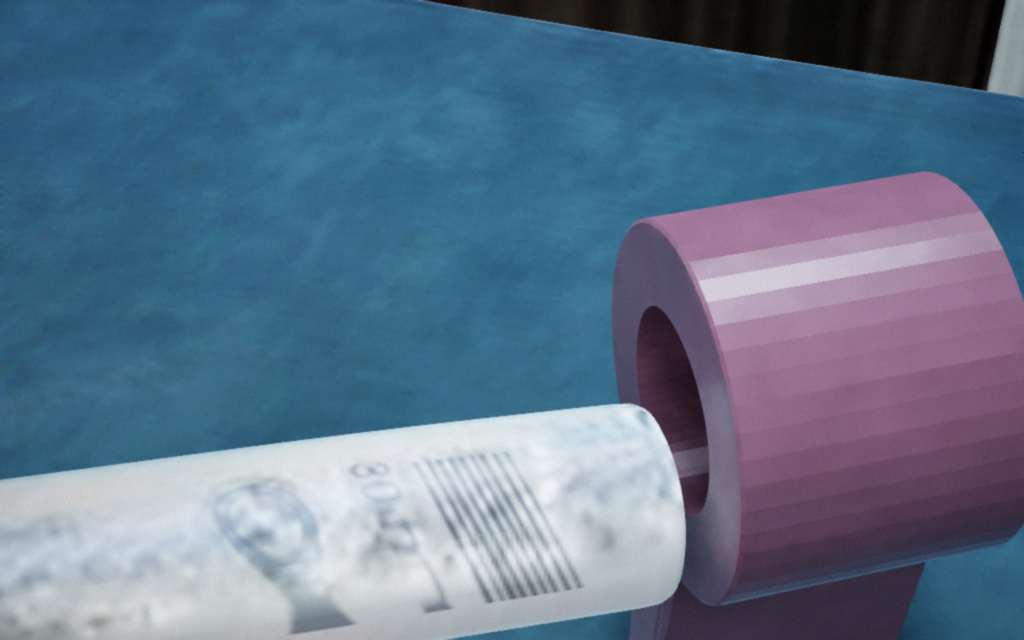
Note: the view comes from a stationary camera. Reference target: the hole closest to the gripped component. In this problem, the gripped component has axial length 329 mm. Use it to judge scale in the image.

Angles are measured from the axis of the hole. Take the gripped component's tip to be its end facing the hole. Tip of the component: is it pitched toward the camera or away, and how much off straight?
Away, 4°

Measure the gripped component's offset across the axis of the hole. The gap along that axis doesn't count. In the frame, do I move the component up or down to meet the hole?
up

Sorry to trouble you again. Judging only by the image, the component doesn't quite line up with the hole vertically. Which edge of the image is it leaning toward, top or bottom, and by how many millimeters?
Bottom, 14.7 mm

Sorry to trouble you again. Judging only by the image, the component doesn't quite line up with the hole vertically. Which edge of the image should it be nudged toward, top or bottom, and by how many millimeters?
Top, 14.7 mm

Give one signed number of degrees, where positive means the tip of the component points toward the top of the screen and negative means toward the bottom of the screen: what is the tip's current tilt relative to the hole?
-3

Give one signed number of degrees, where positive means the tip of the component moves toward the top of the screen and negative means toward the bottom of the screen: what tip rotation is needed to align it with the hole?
3

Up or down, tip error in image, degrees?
Down 3°
